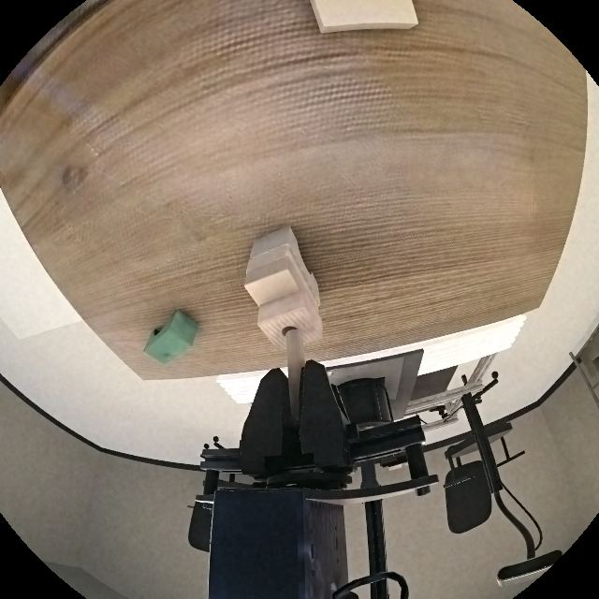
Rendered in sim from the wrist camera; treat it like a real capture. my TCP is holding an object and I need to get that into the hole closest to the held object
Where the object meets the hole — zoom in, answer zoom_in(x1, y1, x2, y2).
zoom_in(250, 290, 350, 390)
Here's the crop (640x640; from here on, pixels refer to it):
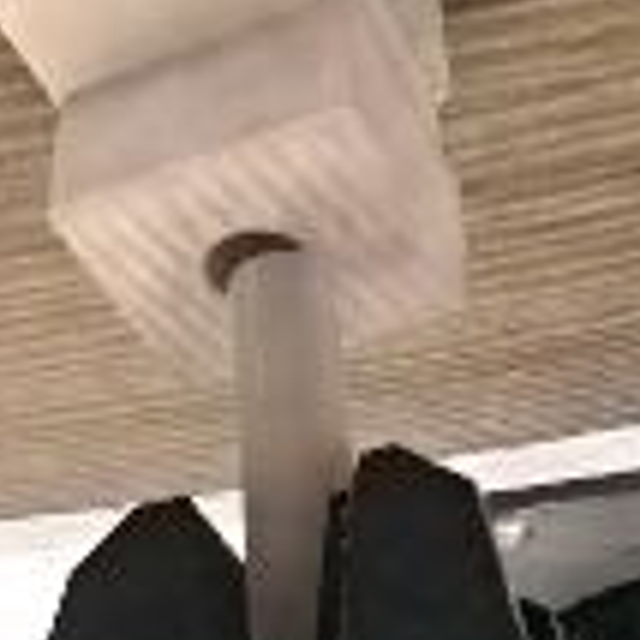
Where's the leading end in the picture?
[281, 279]
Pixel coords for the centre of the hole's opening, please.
[256, 269]
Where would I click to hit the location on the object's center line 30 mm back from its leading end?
[308, 596]
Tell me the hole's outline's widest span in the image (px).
104 px
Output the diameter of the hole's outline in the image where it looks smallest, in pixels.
69 px
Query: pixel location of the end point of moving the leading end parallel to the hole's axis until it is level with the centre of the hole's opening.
[280, 227]
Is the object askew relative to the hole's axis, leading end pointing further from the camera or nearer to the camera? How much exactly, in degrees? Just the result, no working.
Nearer, 6.6 deg
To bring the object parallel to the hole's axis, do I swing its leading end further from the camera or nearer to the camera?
Further
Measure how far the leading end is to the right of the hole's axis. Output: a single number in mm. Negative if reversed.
+2
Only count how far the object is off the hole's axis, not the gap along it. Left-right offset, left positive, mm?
-2 mm
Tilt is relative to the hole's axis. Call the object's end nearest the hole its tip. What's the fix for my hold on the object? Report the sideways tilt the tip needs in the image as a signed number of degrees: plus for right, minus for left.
3.0°
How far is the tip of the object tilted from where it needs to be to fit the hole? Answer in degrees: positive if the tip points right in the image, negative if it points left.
-3.0°
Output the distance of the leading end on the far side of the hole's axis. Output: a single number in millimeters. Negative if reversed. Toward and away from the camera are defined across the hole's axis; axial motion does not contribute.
-6
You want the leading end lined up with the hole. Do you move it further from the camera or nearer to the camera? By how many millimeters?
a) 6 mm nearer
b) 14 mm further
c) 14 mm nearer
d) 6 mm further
d
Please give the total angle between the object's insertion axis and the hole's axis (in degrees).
7.2 deg
